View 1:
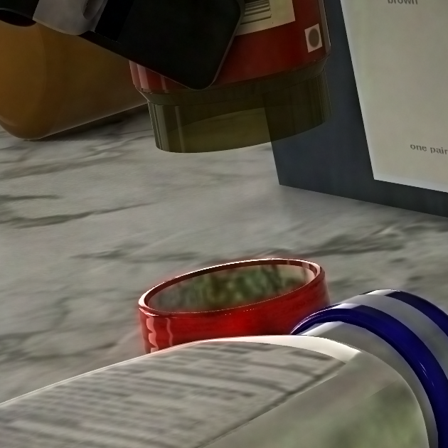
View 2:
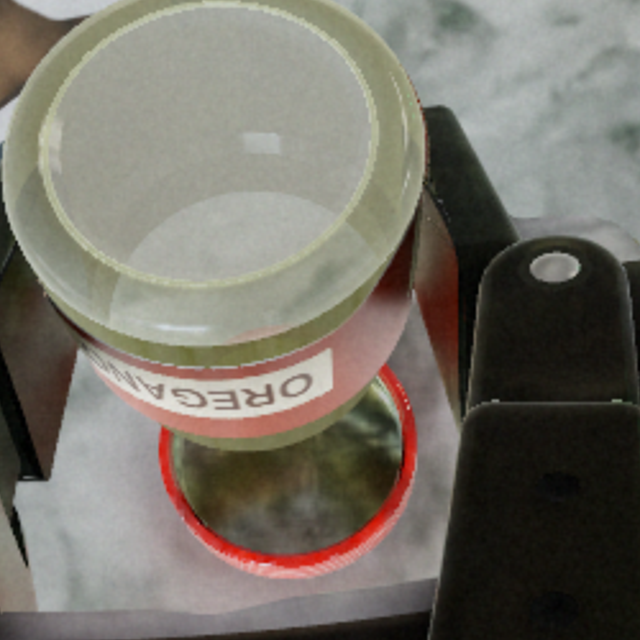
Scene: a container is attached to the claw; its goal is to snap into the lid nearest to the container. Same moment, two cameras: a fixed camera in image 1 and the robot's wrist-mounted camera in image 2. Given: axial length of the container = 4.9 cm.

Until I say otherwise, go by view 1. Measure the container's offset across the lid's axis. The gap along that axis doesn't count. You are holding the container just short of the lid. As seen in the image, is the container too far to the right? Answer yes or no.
Yes

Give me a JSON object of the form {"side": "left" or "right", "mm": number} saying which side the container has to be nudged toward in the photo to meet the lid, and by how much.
{"side": "left", "mm": 9.1}

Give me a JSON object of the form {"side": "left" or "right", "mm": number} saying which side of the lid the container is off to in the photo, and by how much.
{"side": "right", "mm": 9.1}

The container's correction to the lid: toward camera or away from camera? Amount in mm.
Away from camera, 0.8 mm.

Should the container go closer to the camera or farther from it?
Farther

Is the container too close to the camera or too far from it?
Too close
